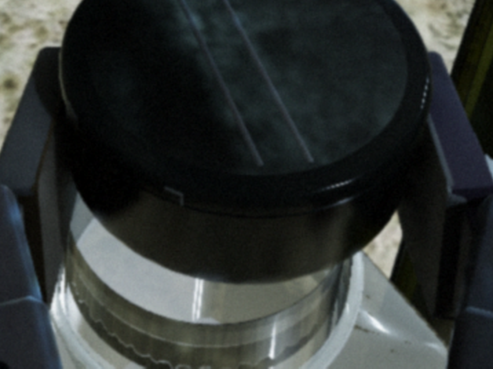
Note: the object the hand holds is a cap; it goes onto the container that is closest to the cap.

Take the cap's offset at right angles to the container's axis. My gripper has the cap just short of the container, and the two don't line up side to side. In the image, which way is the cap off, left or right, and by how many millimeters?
Right, 3.7 mm
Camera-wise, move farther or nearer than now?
Nearer
